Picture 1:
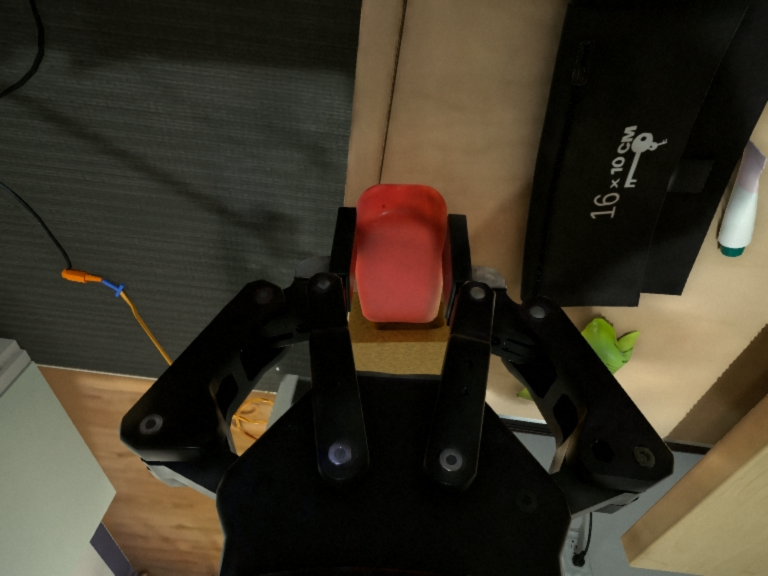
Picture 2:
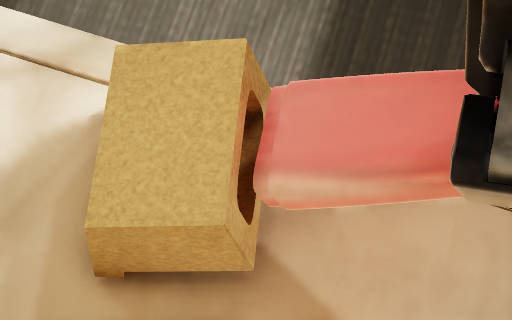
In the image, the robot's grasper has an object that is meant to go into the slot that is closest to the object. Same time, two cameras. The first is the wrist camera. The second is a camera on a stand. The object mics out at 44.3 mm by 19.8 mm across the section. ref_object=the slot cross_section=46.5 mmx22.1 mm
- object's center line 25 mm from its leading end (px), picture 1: (400, 292)
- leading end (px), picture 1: (400, 308)
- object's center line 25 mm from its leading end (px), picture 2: (337, 141)
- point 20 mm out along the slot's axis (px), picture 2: (306, 155)
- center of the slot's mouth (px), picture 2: (250, 156)

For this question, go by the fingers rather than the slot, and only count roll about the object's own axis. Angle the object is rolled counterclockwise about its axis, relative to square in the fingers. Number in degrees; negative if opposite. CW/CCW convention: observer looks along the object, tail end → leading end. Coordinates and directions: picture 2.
1
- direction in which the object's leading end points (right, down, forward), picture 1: [0.03, 0.39, 0.92]
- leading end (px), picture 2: (272, 146)
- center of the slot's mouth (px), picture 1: (407, 314)
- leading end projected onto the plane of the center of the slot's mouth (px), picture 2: (251, 146)
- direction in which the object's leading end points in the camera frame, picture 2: [-0.88, 0.06, 0.48]

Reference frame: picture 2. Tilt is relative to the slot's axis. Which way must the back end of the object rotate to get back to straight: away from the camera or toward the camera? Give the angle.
Away from the camera, 13°

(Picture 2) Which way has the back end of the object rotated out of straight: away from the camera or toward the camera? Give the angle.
Toward the camera, 13°
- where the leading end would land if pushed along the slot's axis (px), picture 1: (401, 315)
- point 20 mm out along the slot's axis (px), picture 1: (405, 296)
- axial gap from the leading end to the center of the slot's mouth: 7.6 mm

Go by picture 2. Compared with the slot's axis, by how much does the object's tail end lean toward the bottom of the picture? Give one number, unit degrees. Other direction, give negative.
-2

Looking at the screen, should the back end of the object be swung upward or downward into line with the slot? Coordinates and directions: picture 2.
downward

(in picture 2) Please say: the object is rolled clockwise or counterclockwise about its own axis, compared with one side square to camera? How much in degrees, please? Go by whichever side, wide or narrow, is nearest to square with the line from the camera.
30° clockwise

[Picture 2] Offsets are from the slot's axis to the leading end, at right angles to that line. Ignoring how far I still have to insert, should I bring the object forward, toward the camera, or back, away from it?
I should bring it forward.

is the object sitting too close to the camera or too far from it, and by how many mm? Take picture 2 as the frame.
too far from the camera, 1.5 mm

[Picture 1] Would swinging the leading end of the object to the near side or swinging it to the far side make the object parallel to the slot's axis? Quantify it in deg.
13° to the near side

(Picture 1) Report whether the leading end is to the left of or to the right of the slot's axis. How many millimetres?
3.8 mm left
